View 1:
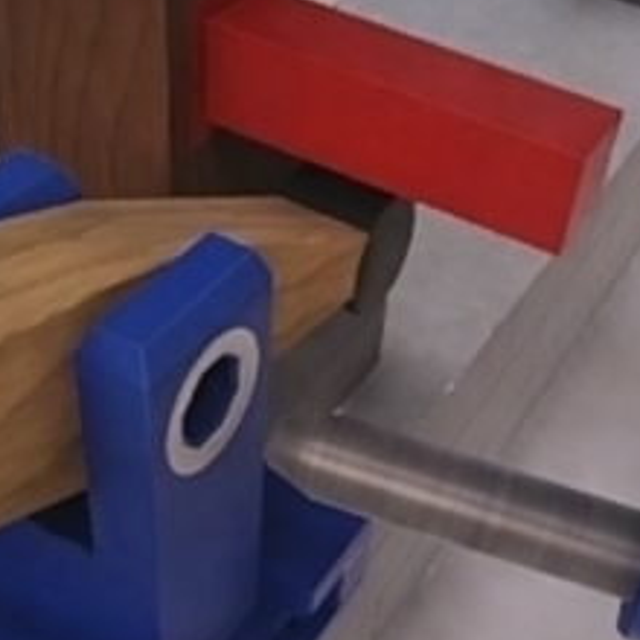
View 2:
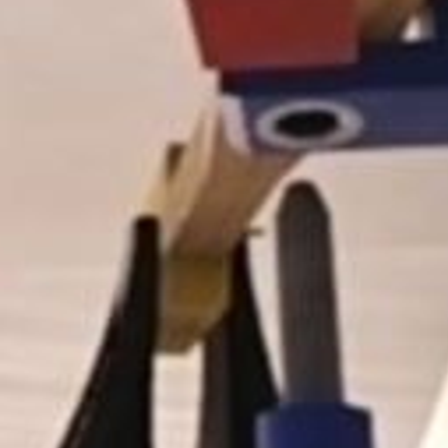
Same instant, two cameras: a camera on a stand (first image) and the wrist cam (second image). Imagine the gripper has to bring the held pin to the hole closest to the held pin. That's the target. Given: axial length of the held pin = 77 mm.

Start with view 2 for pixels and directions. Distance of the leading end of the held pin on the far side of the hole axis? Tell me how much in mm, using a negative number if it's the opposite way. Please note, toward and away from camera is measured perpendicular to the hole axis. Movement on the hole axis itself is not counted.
3
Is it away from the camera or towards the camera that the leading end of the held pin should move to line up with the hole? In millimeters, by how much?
3 mm towards
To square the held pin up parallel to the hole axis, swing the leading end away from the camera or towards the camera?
towards
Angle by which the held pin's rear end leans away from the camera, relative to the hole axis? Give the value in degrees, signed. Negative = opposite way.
-11
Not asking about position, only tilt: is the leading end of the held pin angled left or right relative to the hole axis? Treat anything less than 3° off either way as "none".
none
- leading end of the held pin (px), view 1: x=273, y=439
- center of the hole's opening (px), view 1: x=213, y=401
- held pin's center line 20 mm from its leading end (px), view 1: x=486, y=508
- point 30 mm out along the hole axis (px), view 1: x=500, y=539
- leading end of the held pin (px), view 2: x=300, y=186
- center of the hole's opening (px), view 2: x=309, y=125
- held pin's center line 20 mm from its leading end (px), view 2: x=308, y=316
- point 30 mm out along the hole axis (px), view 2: x=321, y=335
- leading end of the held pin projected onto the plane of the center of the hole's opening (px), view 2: x=297, y=133
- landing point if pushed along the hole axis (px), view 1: x=198, y=403
